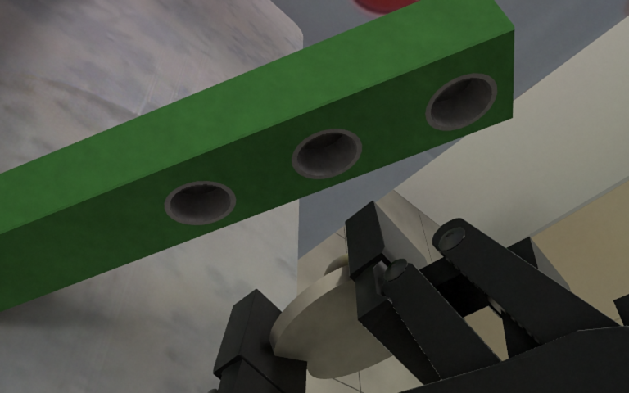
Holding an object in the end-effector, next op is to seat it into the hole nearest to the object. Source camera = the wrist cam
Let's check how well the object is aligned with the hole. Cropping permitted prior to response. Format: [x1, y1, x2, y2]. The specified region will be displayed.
[200, 90, 470, 360]
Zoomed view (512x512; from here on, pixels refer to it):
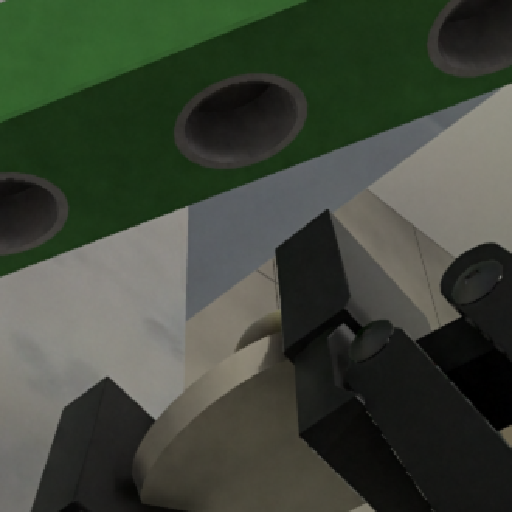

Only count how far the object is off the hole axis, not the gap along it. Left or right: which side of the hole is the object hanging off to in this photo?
left

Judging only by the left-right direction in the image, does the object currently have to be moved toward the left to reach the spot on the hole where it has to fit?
No

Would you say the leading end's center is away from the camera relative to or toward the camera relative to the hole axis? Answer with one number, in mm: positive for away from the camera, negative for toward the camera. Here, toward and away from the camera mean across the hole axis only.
7.6

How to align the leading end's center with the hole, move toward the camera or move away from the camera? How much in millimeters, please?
Toward, 7.6 mm

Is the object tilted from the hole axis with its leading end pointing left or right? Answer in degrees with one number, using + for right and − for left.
-8

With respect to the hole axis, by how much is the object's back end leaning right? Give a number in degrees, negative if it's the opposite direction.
8

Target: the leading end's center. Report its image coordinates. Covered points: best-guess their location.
(273,325)

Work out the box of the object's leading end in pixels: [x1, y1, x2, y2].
[231, 297, 313, 352]

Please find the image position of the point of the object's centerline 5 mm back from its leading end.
(289,360)

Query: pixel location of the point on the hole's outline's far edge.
(251,158)

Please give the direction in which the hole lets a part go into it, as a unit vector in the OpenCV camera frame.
[-0.22, -0.77, 0.60]

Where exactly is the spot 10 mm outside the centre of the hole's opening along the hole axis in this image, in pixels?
(260,182)

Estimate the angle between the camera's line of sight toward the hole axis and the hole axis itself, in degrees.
50°

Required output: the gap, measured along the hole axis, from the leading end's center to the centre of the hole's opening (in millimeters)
25.3 mm

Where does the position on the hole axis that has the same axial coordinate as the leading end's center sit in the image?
(294,285)
